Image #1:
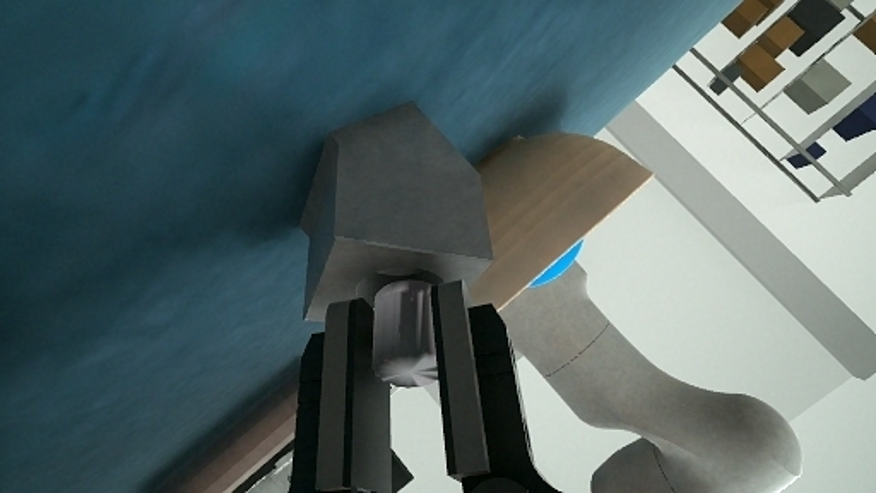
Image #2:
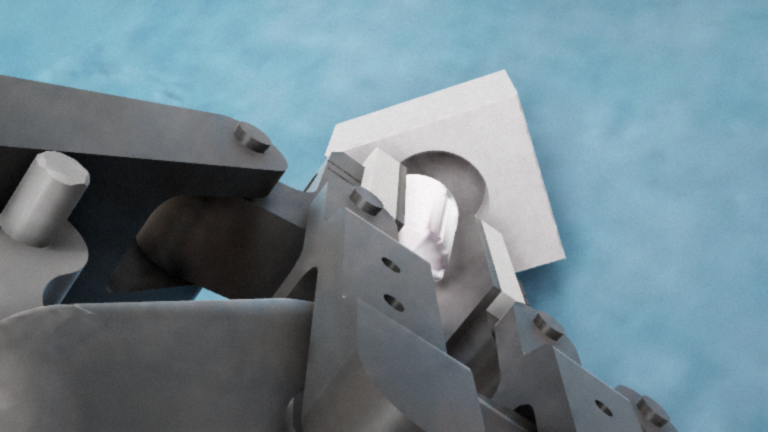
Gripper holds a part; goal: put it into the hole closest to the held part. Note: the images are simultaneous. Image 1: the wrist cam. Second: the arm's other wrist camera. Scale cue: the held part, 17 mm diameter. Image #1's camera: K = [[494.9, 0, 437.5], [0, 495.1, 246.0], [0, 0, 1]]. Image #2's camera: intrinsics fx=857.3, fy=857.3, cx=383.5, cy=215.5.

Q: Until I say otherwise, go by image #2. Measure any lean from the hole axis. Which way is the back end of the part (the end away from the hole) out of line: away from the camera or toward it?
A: Away from the camera
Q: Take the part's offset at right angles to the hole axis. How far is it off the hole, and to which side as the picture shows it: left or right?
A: 4.0 mm to the left
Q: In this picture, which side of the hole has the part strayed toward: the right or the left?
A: It has strayed toward the left.
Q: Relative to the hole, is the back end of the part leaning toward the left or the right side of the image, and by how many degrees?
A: Toward the left side, 6 degrees
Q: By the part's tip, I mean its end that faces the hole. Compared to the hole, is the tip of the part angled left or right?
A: Right.
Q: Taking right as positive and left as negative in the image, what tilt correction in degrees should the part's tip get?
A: -6°
